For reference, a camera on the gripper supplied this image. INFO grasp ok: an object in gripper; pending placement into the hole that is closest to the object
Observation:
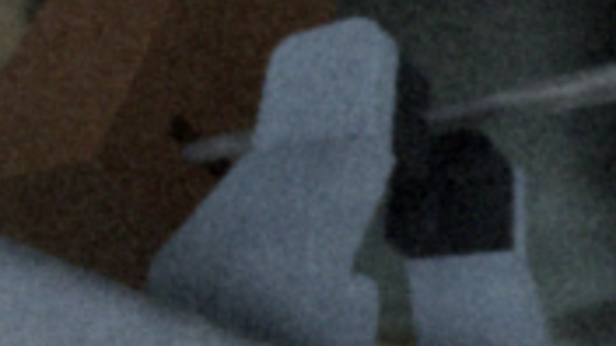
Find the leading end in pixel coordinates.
(218, 161)
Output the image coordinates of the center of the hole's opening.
(208, 157)
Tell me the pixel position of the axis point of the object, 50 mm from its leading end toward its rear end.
(482, 109)
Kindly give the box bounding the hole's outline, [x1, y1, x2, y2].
[168, 116, 244, 196]
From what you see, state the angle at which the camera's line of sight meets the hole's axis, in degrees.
48.4 deg
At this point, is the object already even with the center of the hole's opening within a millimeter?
yes
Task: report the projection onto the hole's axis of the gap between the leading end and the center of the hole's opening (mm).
0.7 mm
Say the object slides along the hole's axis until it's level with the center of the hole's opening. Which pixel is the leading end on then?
(215, 161)
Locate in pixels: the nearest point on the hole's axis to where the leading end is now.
(211, 156)
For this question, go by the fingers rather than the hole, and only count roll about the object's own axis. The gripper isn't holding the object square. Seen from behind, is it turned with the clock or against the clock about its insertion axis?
It's turned against the clock.
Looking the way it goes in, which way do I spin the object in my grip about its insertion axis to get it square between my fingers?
Clockwise
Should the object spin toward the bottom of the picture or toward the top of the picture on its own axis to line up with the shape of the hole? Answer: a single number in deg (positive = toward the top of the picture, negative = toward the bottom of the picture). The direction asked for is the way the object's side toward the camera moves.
27.2
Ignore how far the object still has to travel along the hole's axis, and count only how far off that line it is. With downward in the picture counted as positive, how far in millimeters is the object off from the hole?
+1.0 mm
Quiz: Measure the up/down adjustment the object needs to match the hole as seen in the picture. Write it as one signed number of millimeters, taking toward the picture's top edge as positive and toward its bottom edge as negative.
+1.0 mm
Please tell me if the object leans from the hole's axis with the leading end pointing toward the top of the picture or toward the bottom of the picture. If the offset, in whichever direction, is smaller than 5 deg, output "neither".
neither
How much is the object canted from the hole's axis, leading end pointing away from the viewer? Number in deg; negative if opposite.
-0.8
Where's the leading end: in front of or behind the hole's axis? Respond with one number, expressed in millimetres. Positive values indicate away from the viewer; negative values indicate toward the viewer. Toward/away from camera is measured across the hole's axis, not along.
1.7
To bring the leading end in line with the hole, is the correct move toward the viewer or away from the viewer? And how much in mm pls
toward, 1.7 mm
